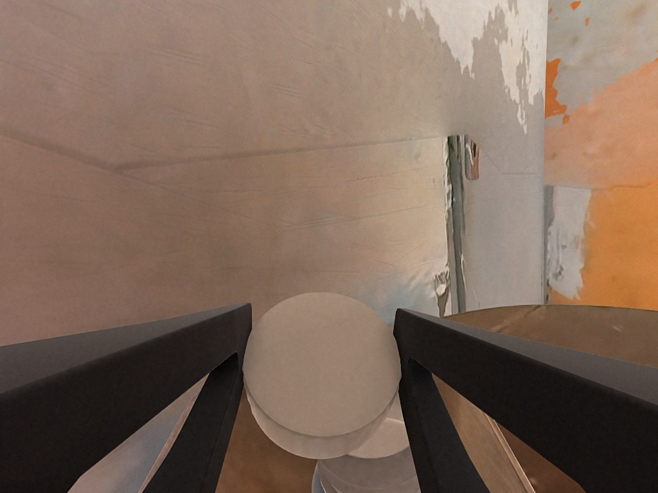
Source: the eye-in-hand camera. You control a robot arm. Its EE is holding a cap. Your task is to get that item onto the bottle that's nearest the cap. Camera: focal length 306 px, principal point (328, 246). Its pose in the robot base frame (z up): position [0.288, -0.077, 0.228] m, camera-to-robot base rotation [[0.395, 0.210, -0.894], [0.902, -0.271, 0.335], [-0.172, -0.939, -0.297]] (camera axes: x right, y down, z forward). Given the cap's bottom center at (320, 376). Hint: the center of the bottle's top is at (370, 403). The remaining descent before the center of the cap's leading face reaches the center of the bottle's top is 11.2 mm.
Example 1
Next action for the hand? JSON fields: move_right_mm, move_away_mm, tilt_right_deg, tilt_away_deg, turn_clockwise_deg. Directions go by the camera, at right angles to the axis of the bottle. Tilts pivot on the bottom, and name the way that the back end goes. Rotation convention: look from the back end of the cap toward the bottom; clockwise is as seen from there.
{"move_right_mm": 12.6, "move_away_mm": -2.2, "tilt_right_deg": -11, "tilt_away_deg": 24, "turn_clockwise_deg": 0}
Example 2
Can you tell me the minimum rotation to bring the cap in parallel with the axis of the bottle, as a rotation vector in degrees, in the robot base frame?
[3, -26, 0]
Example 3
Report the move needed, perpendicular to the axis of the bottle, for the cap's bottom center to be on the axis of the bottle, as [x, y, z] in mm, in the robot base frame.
[6.0, 11.3, 0.0]
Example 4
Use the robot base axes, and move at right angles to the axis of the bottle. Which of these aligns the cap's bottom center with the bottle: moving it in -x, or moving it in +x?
+x
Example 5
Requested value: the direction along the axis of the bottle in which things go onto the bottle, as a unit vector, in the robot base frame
[0.00, 0.00, -1.00]
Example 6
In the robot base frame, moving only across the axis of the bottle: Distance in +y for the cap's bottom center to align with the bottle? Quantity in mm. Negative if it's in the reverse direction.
+11.3
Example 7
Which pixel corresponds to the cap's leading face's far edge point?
(317, 317)
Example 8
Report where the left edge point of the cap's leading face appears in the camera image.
(247, 384)
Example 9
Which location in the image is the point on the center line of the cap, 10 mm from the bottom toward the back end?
(322, 357)
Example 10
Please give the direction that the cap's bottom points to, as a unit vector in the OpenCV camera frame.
[-0.06, 0.77, 0.64]
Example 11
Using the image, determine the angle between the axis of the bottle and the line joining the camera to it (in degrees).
45°
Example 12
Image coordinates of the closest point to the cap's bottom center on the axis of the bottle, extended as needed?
(365, 372)
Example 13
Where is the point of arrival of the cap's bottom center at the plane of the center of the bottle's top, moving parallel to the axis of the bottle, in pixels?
(327, 406)
